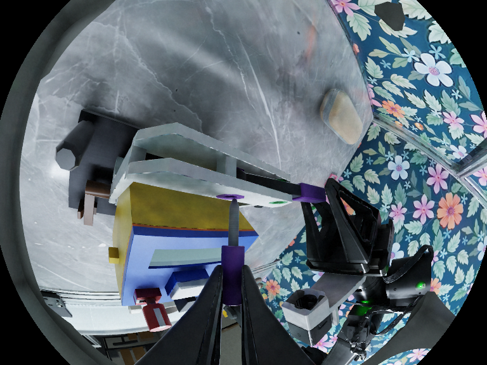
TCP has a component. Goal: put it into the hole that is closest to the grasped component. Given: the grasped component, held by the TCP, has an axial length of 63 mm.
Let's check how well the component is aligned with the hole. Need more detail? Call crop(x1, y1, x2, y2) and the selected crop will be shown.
crop(190, 180, 290, 280)
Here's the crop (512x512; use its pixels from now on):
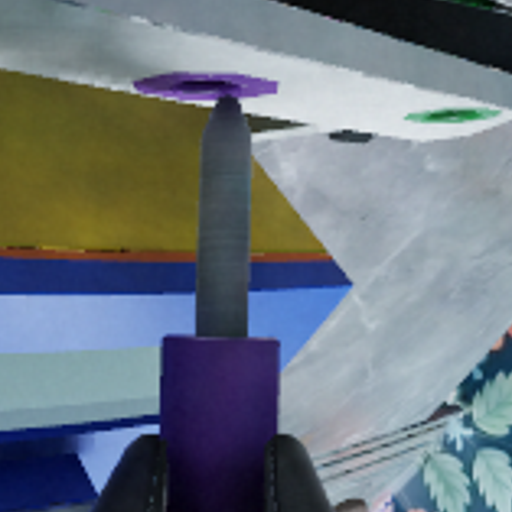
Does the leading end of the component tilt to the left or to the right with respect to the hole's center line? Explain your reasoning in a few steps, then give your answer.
Leading end at x=228, y=96
30 mm back along its center line: x=220, y=352
If it were straight, that would be at x=227, y=351
The difference has a component of 7.1 px to the left
At about 8.86 px/mm, that's 7.1 / 8.86 = 0.8 mm
Its tail end leans asin(0.8 / 30) = 2° that way, so its leading end points to the right
Answer: right
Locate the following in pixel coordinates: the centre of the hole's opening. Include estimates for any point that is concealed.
x=206, y=87
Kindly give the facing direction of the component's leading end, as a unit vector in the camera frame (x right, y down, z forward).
[0.02, -0.94, 0.33]
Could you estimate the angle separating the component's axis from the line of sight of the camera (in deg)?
76
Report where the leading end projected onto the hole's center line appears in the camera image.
x=206, y=96
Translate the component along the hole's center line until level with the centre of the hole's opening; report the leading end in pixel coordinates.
x=228, y=87
